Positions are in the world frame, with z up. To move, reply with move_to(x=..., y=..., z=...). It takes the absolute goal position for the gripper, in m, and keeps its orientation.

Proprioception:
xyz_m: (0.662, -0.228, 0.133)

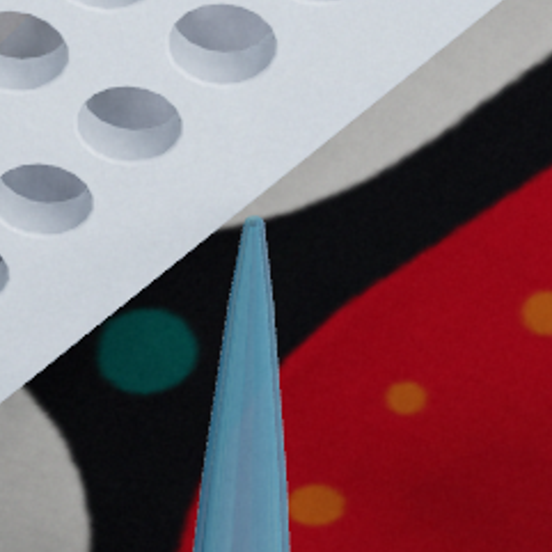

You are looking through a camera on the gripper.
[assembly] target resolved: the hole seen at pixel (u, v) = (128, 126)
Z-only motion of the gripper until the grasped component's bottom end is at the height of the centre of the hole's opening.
move_to(x=0.662, y=-0.228, z=0.130)
